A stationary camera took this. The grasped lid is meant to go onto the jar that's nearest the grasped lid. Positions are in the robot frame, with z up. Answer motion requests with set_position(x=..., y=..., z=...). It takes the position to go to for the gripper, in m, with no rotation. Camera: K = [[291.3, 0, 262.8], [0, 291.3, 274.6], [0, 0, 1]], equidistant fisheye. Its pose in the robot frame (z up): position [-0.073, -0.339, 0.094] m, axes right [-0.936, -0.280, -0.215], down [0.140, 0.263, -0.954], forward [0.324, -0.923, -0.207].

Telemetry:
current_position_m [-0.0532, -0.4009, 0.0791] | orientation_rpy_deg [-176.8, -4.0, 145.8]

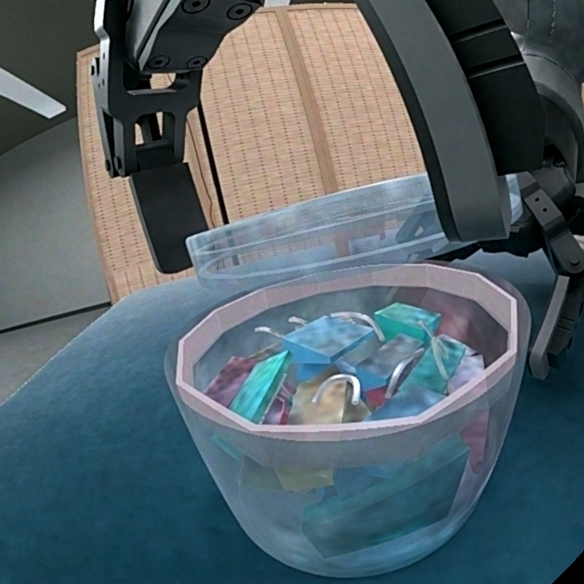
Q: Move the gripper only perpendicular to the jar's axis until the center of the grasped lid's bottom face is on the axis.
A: set_position(x=-0.0460, y=-0.3825, z=0.0791)
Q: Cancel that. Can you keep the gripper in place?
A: set_position(x=-0.0532, y=-0.4009, z=0.0791)
